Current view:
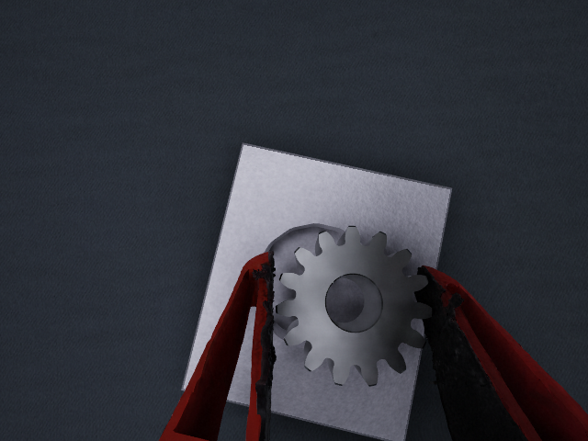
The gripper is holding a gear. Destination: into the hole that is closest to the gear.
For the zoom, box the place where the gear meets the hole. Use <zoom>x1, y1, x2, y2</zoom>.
<zoom>150, 131, 460, 441</zoom>
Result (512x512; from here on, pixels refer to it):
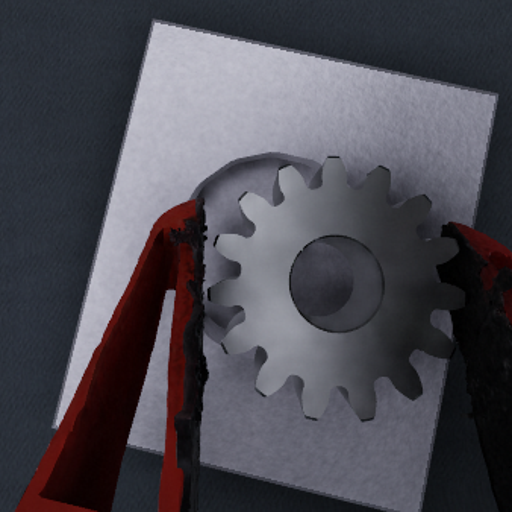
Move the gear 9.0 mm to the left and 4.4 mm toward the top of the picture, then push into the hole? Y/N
No. Swing the gear's back end 6.8° toward the bottom of the picture, pivoting on its leading end. Then make that move, and slide it straight in.
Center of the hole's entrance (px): (273, 254)
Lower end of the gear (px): (317, 279)
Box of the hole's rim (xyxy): [171, 152, 376, 359]
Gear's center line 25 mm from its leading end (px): (336, 282)
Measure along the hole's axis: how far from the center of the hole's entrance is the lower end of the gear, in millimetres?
Can't tell exactly from nearly end-on: roughly 2 to 15 mm. A side view would settle it.
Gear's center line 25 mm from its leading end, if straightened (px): (337, 301)
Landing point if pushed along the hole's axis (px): (314, 275)
